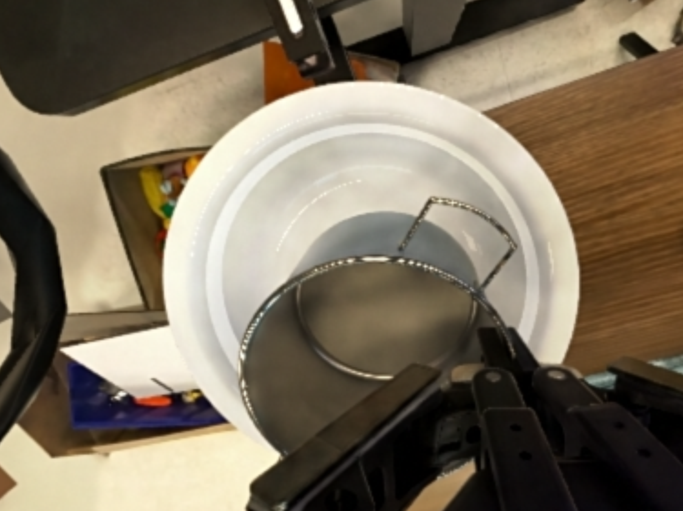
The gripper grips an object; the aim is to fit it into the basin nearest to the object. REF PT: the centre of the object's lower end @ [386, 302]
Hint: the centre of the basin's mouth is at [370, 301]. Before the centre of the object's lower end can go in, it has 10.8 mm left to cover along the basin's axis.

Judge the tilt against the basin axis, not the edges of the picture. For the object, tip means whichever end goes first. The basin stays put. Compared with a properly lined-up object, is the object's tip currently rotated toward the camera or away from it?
The tip is rotated 6° toward the camera.

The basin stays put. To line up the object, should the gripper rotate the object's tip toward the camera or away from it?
Rotate the tip 6° away from the camera.

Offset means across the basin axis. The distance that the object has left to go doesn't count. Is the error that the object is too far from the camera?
No

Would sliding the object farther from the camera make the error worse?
No

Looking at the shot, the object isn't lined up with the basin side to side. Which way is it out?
Right

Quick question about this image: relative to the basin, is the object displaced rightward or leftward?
It's displaced rightward.
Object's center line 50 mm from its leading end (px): [380, 361]
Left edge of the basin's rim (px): [174, 269]
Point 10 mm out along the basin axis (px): [368, 308]
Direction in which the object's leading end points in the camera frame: [0.01, -0.40, 0.92]
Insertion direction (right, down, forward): [0.00, -0.30, 0.95]
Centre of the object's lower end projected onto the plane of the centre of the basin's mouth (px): [387, 295]
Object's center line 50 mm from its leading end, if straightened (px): [381, 348]
